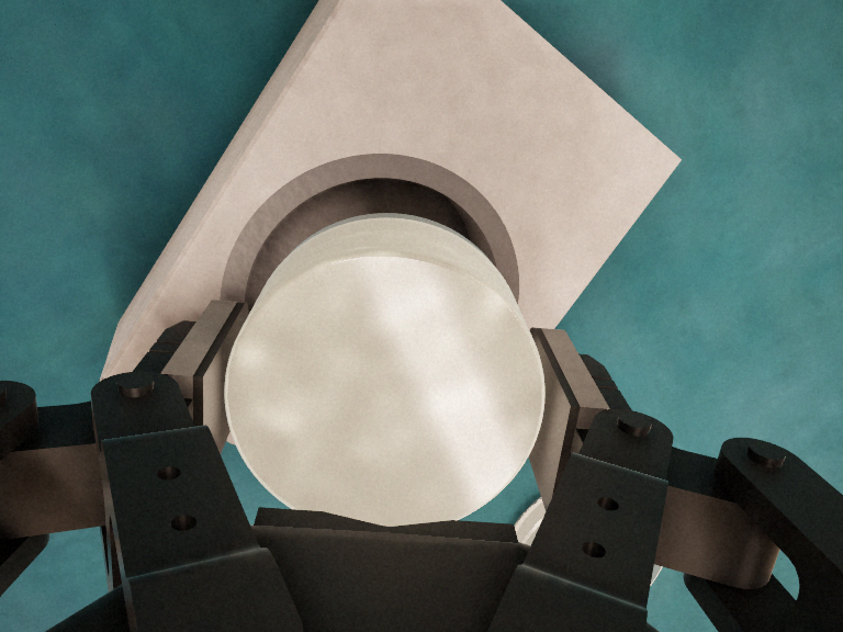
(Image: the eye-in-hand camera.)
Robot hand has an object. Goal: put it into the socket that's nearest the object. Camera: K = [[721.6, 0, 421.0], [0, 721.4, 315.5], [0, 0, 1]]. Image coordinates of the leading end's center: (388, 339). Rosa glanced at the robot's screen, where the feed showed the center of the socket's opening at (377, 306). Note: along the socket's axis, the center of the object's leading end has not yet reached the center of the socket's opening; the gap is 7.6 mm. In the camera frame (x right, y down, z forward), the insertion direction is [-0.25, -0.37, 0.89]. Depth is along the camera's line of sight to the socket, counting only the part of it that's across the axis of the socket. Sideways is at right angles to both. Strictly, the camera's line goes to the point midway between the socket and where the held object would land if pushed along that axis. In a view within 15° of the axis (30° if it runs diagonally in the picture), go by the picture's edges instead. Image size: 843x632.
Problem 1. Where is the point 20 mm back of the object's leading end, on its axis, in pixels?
(386, 380)
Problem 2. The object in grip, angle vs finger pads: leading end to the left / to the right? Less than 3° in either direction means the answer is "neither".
neither
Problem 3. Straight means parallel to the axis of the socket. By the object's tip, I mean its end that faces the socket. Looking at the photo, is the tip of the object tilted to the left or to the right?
To the right.
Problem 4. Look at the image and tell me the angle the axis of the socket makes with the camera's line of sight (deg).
24°
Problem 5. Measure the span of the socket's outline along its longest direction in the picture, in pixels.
259 px
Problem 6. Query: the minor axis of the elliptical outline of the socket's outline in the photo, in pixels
236 px
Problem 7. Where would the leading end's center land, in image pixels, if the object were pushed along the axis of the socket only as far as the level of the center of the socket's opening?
(380, 326)
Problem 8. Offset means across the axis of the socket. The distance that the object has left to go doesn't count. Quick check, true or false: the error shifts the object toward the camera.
False
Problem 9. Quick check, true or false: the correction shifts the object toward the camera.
True
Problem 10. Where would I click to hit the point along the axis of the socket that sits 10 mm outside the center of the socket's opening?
(386, 323)
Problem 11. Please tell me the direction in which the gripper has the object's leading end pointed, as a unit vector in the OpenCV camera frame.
[-0.03, -0.36, 0.93]
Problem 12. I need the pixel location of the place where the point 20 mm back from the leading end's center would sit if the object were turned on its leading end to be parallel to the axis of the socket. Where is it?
(410, 381)
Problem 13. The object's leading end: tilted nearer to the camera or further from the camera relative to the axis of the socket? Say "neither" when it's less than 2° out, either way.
Further
